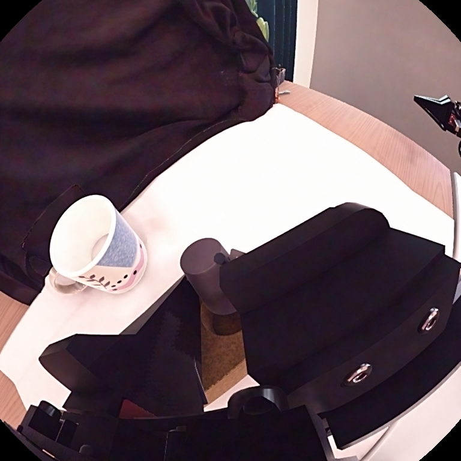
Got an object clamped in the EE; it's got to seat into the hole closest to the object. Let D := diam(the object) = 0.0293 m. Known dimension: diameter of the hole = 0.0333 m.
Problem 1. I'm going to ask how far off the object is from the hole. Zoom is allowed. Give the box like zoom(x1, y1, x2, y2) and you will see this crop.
zoom(170, 250, 300, 380)
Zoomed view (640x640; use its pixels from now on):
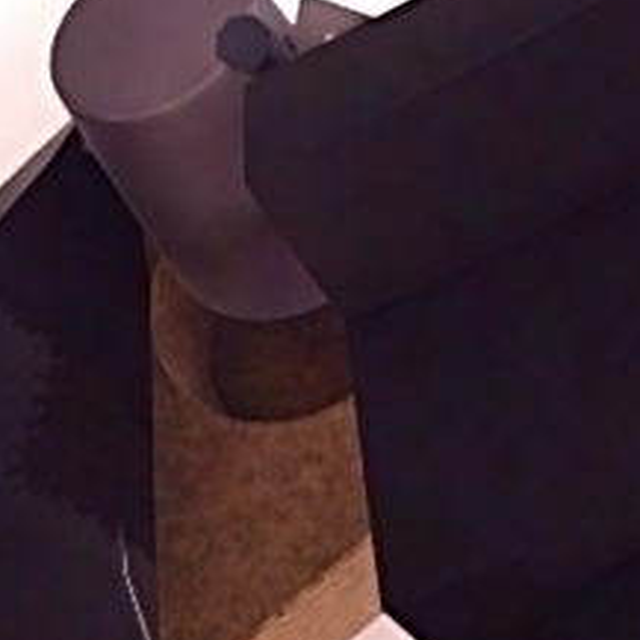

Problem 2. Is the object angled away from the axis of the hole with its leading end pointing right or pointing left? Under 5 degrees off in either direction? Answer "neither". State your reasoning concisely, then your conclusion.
Leading end at [278, 205]
30 mm back along its center line: [168, 54]
If it were straight, that would be at [178, 69]
The difference has a component of 11.6 px left
At about 9.86 px/mm, that's 11.6 / 9.86 = 1.2 mm
Its rear end leans asin(1.2 / 30) = 2° that way, so its leading end points right
Final answer: neither

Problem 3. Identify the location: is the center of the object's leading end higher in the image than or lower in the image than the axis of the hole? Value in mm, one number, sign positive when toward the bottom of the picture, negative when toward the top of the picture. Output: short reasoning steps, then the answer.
Leading end at [278, 205], hole at [275, 290]
Gap along the axis ≈ 7.7 mm
Pushed straight in, it lands at [298, 230]
Its miss has a component of 56.6 px toward the top of the picture
Scale that way ≈ 7.46 px/mm
Offset = 56.6 / 7.46 = 7.6 mm
Final answer: -7.6

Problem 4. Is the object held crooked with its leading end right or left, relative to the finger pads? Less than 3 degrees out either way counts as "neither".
left

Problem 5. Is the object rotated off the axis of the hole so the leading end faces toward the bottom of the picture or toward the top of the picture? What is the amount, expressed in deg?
down, 4 degrees

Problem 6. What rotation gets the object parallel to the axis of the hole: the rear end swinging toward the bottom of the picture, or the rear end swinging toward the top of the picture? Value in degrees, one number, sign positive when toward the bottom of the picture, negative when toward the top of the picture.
4
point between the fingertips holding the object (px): [220, 99]
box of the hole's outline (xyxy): [148, 168, 411, 422]
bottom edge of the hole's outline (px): [274, 422]
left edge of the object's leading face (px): [165, 221]
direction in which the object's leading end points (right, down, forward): [0.34, 0.69, 0.64]
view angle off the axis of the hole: 28 degrees
